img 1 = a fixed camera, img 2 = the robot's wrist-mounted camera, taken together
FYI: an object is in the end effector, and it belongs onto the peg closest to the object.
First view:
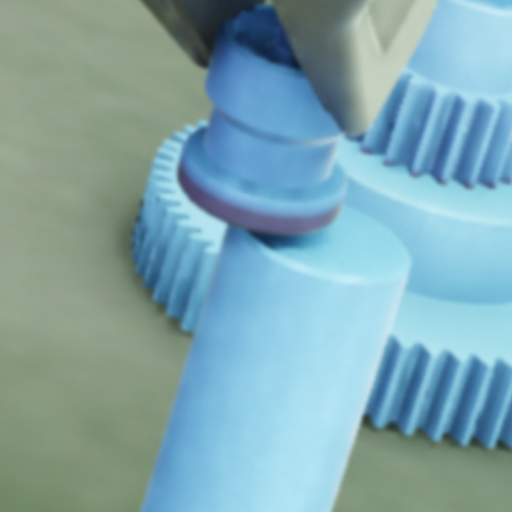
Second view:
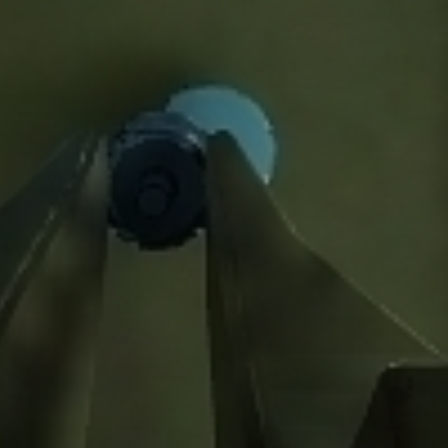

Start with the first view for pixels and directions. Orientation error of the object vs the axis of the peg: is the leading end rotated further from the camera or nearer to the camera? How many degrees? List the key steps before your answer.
Leading end at (257, 195)
10 mm back along its center line: (283, 91)
If it were straight, that would be at (289, 89)
The difference has a component of 2.8 px nearer to the camera
At about 4.3 px/mm, that's 2.8 / 4.3 = 0.7 mm
Its tail end leans asin(0.7 / 10) = 4° that way, so its leading end points further from the camera
Final answer: Further, 4 degrees
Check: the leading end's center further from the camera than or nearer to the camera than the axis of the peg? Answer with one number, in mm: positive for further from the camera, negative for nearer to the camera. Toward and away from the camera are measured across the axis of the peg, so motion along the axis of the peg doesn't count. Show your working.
Leading end at (257, 195), peg at (322, 233)
Gap along the axis ≈ 1.5 mm
Pushed straight on, it lands at (252, 211)
Its miss has a component of 0.5 px further from the camera
Scale that way ≈ 4.63 px/mm
Offset = 0.5 / 4.63 = 0.1 mm
Final answer: 0.1
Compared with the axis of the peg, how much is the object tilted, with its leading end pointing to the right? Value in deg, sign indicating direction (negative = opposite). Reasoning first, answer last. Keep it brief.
Leading end at (257, 195)
10 mm back along its center line: (283, 91)
If it were straight, that would be at (289, 89)
The difference has a component of 5.1 px to the left
At about 11.95 px/mm, that's 5.1 / 11.95 = 0.4 mm
Its tail end leans asin(0.4 / 10) = 2° that way, so its leading end points to the right
Final answer: 2
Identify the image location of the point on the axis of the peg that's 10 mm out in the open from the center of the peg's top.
(355, 128)
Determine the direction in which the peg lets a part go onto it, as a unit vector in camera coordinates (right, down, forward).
[-0.26, 0.89, 0.38]
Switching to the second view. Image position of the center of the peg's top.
(209, 150)
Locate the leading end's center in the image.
(161, 169)
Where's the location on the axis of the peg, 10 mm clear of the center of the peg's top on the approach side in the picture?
(211, 155)
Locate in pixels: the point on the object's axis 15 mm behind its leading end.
(156, 189)
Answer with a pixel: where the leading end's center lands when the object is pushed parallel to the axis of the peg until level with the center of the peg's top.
(161, 169)
